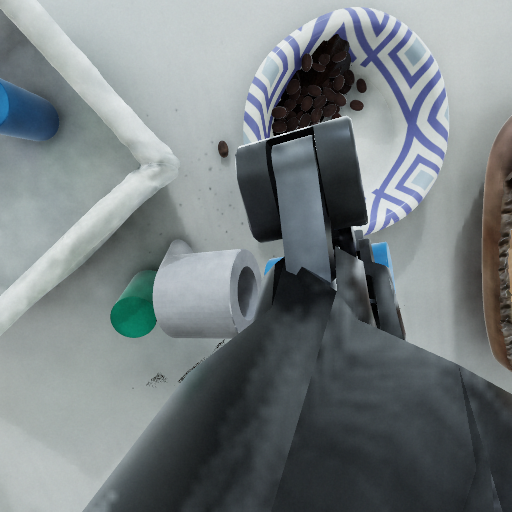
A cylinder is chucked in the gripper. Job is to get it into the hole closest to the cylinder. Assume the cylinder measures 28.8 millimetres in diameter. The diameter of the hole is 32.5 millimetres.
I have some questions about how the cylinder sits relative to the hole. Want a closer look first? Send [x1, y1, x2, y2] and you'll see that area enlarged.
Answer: [170, 170, 420, 420]
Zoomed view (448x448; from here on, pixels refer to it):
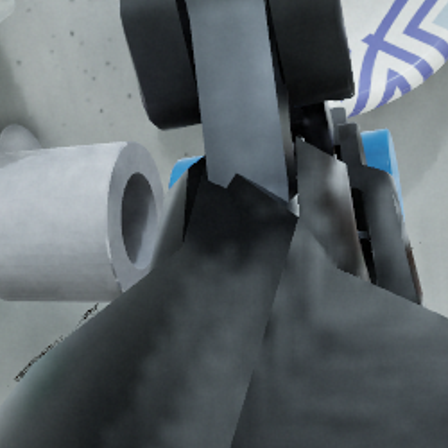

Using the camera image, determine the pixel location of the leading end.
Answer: [187, 205]

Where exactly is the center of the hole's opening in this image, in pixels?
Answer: [140, 220]

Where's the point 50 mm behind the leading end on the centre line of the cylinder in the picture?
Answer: [357, 186]

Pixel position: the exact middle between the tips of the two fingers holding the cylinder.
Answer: [319, 175]

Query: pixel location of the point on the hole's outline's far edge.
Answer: [157, 219]

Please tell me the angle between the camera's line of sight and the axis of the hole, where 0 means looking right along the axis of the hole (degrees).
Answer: 68°

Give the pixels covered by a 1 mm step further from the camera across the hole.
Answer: 1.1

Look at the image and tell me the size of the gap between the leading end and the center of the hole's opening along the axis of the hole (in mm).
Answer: 21 mm

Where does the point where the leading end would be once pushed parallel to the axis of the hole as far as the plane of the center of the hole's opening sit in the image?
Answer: [126, 208]

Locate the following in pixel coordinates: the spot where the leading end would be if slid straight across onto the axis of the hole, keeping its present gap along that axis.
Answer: [199, 218]

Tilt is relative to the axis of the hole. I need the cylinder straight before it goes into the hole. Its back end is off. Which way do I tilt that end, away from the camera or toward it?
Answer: Away from the camera.

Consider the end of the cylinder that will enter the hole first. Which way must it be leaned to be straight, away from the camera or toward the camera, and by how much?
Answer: Toward the camera, 5°

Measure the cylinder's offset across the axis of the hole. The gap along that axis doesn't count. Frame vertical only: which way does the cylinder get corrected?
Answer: Toward the bottom

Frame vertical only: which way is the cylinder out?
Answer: Toward the top

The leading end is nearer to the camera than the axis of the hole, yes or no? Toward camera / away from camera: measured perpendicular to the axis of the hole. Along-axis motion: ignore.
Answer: yes

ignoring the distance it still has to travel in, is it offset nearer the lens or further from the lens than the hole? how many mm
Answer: nearer the lens, 12 mm
